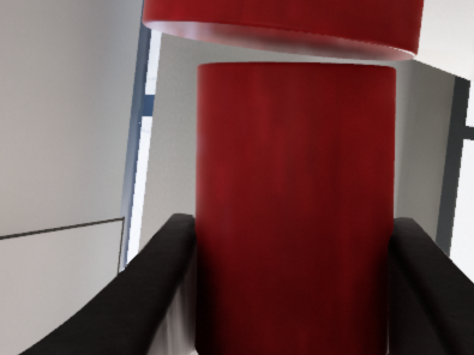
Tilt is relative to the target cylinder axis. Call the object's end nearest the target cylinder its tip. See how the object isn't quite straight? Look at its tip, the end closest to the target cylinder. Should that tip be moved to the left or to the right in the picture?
Right

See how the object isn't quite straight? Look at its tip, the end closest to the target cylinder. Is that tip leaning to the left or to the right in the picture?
Left

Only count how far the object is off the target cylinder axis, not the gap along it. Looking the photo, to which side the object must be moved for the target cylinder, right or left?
Left

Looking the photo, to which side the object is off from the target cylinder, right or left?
Right

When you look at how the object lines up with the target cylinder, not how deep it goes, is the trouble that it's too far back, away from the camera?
Yes

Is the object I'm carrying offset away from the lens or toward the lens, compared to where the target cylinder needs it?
It's offset away from the lens.
